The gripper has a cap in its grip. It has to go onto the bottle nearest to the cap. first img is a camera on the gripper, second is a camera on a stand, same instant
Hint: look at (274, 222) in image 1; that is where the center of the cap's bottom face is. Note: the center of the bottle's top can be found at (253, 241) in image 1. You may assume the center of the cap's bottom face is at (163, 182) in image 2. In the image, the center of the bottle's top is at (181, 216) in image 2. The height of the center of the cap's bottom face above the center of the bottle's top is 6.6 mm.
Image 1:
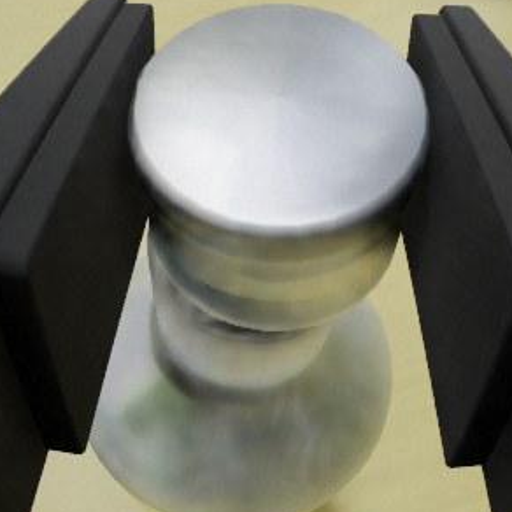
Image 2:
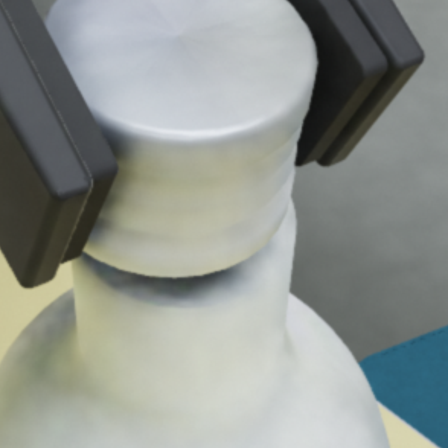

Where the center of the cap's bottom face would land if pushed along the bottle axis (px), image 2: (163, 219)

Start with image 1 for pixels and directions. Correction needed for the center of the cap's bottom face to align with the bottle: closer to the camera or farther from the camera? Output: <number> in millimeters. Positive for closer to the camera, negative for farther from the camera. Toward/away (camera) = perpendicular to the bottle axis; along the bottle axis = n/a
-0.5
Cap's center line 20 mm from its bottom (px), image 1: (279, 113)
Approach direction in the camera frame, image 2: [0.04, 0.74, 0.68]
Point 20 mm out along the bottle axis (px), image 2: (182, 97)
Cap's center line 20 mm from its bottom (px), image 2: (176, 52)
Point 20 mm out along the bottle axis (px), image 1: (267, 150)

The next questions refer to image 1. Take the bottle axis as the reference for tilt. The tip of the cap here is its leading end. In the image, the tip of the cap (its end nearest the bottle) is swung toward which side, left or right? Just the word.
right

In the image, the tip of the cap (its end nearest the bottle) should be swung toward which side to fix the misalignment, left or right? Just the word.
left

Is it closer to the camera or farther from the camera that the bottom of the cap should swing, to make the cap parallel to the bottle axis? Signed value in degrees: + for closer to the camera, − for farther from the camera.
-1
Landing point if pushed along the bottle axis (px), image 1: (269, 247)

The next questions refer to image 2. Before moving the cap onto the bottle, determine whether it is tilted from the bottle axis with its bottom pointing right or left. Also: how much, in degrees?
Left, 4°

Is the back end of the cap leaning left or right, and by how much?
Right, 4°
